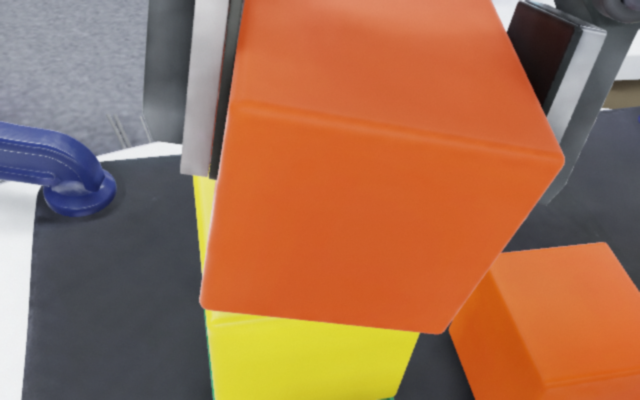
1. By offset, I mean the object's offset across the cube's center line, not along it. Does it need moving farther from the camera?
Yes.

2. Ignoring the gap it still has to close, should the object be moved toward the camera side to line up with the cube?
No

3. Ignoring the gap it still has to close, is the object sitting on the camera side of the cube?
Yes

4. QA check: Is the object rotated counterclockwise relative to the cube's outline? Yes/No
No

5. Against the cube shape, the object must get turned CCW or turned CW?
CCW

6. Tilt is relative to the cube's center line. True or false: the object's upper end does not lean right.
false

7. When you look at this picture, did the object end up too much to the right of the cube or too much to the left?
right

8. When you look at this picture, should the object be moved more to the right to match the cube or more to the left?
left

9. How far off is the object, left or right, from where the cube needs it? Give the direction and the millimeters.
4.2 mm right
